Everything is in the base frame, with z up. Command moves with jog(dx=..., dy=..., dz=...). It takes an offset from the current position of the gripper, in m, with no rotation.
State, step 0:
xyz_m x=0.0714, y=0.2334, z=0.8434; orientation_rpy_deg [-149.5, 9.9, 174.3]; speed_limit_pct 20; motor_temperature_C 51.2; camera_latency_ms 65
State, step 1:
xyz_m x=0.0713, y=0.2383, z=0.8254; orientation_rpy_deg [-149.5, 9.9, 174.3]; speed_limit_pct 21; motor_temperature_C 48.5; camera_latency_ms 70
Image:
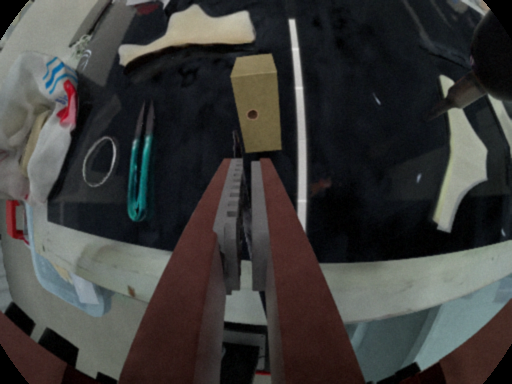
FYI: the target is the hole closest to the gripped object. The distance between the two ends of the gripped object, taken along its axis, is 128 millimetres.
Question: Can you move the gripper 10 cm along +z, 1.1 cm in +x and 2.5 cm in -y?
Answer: jog(dx=0.0110, dy=-0.0250, dz=0.1000)
